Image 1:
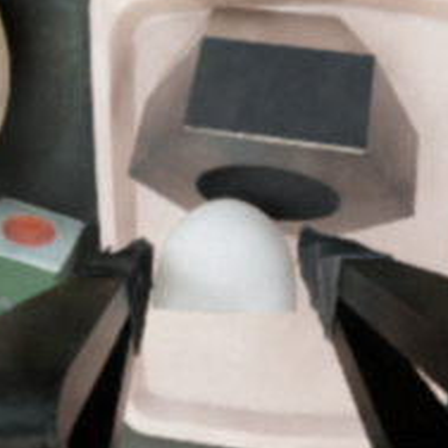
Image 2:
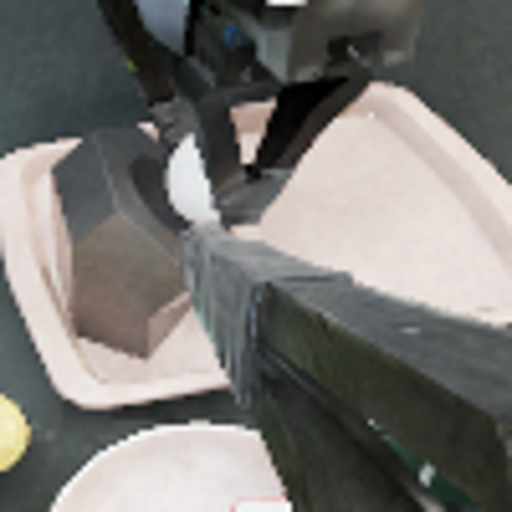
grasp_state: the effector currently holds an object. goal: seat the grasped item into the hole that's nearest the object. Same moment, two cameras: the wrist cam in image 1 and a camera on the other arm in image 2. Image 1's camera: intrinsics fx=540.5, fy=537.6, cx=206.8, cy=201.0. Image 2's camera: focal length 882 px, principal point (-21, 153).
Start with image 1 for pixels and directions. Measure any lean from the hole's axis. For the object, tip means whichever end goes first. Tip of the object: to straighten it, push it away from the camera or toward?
Away

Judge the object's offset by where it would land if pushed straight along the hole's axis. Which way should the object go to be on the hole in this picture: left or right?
right

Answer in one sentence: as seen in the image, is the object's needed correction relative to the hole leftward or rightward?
Its needed correction is rightward.

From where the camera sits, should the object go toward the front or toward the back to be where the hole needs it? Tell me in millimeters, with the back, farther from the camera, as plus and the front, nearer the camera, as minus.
+3.4 mm

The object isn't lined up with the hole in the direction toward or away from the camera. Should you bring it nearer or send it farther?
Farther

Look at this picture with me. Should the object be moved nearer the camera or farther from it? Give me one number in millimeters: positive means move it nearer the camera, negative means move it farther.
-3.4 mm

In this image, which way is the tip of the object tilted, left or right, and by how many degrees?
Left, 8 degrees

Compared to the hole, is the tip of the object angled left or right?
Left.

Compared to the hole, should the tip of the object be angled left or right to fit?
Right.
